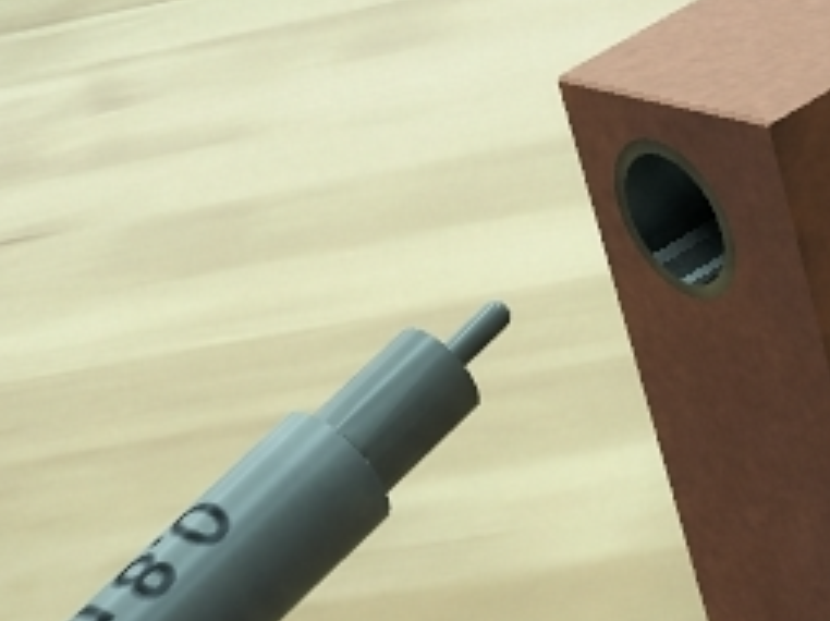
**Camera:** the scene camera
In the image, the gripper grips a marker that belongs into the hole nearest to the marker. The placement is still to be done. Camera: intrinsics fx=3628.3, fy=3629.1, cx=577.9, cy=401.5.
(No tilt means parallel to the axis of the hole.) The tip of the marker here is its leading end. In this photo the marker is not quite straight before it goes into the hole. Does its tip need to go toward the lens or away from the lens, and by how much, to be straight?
Away from the lens, 4°

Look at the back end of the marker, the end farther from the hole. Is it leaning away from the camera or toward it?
Away

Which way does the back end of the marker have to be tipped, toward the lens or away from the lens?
Toward the lens

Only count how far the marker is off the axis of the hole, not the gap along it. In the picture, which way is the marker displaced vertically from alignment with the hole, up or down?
Up

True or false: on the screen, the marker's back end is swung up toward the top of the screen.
False

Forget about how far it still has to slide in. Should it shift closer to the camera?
No
